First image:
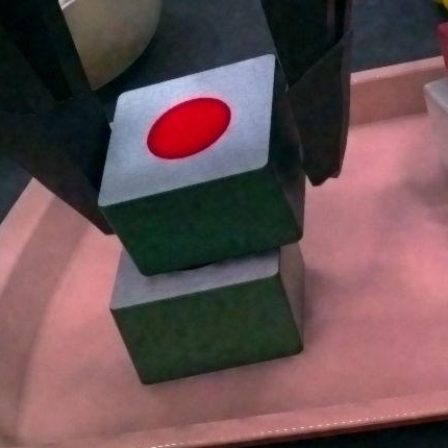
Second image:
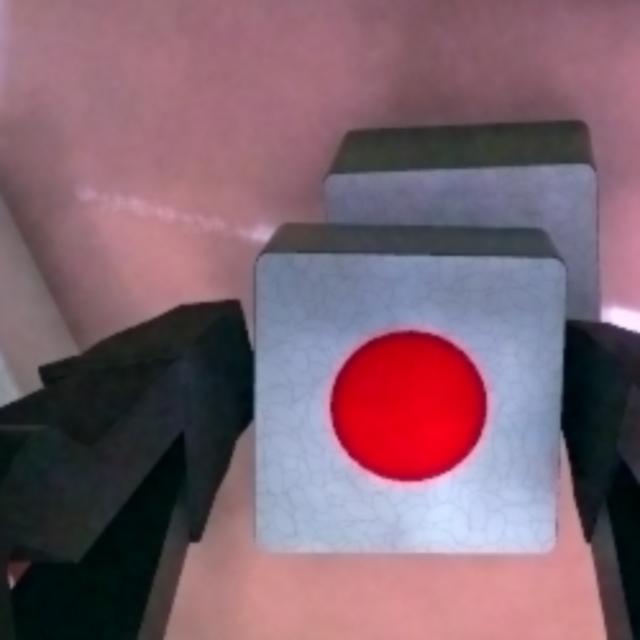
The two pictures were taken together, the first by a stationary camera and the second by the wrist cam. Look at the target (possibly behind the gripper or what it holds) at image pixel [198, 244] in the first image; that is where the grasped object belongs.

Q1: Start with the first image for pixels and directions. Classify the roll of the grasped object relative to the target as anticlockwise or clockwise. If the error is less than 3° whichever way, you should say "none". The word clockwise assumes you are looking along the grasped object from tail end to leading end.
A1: clockwise
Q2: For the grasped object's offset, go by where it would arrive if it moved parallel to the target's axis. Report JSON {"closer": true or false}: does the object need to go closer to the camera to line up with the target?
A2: {"closer": true}
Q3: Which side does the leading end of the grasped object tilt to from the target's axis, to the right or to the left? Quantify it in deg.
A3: right, 7°
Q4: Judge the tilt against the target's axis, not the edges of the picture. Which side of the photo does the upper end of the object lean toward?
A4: The left.
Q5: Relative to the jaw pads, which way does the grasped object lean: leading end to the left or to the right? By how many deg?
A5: 0°
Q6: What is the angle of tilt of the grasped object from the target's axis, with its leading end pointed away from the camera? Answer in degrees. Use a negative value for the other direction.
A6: 10
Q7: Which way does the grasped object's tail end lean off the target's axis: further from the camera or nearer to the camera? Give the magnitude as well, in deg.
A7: nearer, 10°
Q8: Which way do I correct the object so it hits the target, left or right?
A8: left
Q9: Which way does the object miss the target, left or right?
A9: right
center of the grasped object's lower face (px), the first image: x=227, y=201
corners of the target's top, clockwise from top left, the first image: x=126, y=218, x=282, y=184, x=279, y=273, x=105, y=310
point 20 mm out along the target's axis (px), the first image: x=169, y=163
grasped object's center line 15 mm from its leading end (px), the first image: x=200, y=150
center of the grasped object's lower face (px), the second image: x=410, y=358
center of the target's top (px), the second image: x=466, y=296
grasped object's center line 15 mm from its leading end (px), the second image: x=409, y=391
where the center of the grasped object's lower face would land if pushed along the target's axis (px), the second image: x=413, y=342
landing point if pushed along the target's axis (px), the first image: x=234, y=221
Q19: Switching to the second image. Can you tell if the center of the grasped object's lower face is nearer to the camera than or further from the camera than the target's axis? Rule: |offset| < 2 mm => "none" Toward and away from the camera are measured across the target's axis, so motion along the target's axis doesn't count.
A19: further
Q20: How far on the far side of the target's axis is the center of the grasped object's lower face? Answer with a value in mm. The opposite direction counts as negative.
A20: 8.0
